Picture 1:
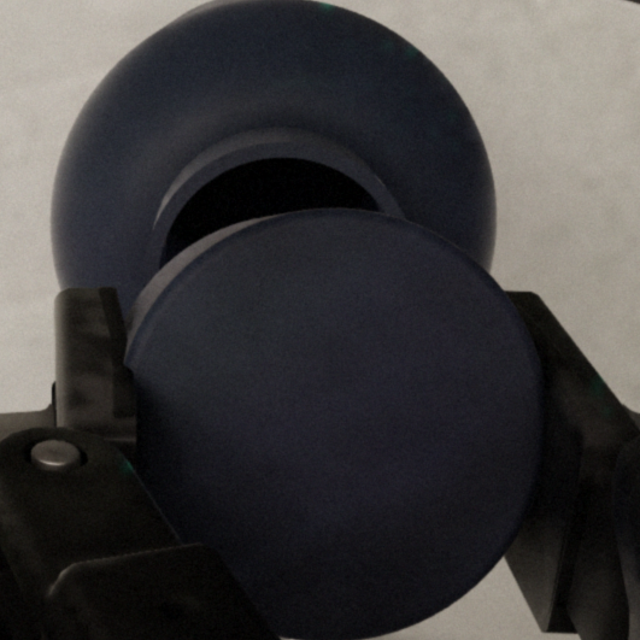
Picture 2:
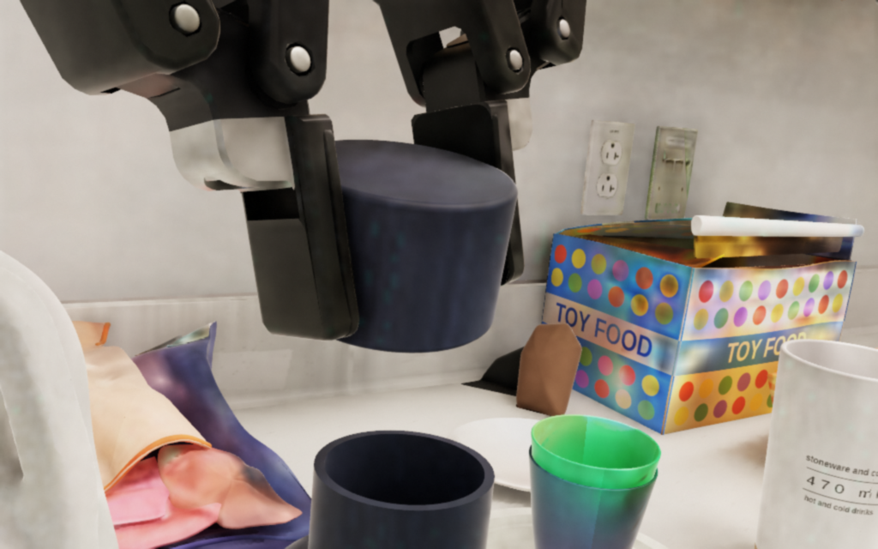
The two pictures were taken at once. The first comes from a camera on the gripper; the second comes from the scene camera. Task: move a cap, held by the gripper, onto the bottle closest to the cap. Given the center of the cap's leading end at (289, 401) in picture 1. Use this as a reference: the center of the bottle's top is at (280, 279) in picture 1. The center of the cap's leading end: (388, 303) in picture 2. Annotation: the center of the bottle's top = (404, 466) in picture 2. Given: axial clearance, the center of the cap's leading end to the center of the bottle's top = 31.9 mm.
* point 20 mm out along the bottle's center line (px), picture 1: (286, 310)
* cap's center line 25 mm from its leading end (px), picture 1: (328, 425)
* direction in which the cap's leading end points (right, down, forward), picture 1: [-0.03, -0.08, 1.00]
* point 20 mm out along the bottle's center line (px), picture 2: (413, 371)
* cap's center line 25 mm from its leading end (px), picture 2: (405, 184)
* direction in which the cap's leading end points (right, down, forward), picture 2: [-0.15, 0.91, 0.38]
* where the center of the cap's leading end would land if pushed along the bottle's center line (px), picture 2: (376, 452)
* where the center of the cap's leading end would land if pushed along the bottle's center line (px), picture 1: (280, 339)
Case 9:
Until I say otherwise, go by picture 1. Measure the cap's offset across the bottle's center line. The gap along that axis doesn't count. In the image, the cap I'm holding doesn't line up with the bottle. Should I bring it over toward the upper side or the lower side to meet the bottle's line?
upper
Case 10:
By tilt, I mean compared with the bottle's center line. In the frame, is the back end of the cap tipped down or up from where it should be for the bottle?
up
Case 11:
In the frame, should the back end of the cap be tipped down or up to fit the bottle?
down
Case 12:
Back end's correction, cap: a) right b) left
b
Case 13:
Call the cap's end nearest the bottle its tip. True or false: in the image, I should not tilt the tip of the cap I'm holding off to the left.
True
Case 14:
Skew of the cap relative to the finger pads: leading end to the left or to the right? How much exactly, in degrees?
right, 1°
